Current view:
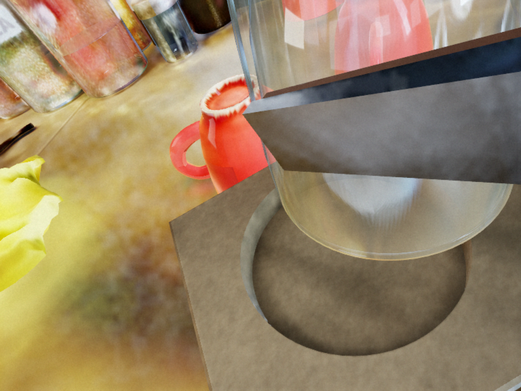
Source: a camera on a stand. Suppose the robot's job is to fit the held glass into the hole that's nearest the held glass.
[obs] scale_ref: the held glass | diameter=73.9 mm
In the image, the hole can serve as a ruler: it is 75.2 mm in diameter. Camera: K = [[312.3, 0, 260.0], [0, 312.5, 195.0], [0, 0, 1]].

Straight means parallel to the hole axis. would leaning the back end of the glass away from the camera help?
yes
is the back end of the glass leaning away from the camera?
no
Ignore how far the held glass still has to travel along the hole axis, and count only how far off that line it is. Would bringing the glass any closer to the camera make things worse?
No
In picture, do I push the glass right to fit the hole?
No
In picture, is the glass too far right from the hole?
Yes
